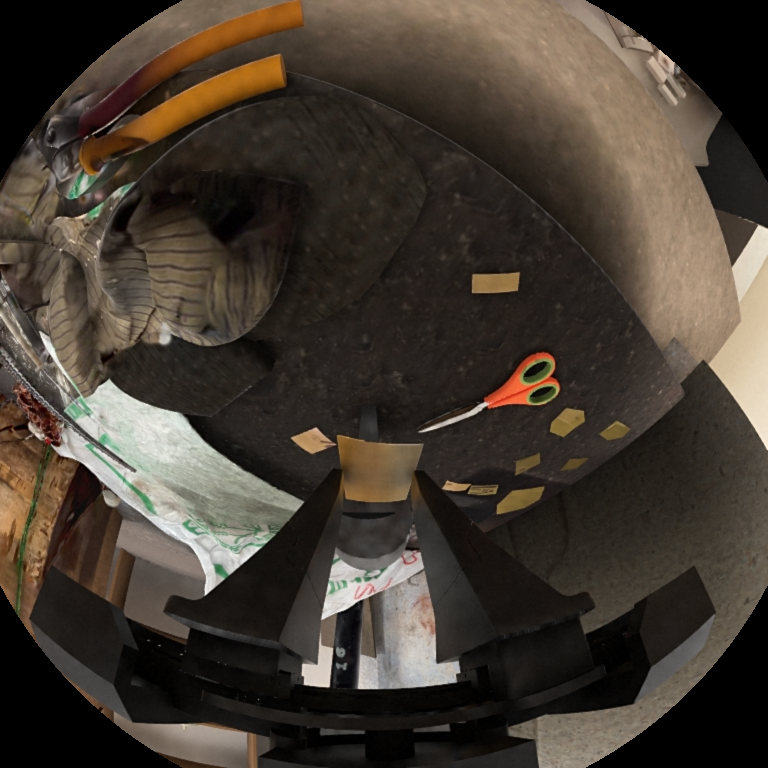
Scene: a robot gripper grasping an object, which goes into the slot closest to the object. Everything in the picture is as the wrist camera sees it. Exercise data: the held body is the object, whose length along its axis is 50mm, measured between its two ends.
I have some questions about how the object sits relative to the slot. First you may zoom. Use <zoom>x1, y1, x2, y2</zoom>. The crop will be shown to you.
<zoom>330, 410, 460, 540</zoom>
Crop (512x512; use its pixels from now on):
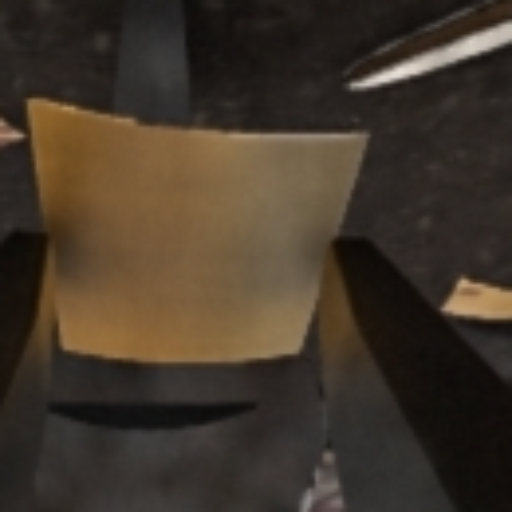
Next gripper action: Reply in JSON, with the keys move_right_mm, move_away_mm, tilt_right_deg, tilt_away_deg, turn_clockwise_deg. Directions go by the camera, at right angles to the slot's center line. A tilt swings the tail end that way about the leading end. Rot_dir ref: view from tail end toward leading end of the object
{"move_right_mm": -4.9, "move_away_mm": 4.1, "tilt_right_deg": 0, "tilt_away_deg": 0, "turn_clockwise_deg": 0}
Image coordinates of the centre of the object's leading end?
(181, 358)
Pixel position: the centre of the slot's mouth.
(146, 417)
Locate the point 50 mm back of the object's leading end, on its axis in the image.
(177, 107)
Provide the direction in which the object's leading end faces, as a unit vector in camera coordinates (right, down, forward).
[-0.01, 0.73, 0.69]
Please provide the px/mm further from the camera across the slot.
6.5
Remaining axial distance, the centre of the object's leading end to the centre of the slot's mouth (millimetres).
29.0 mm
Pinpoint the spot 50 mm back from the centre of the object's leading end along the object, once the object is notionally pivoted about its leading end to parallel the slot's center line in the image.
(174, 108)
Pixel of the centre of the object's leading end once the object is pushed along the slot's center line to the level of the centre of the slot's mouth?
(184, 442)
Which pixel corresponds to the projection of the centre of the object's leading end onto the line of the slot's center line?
(137, 330)
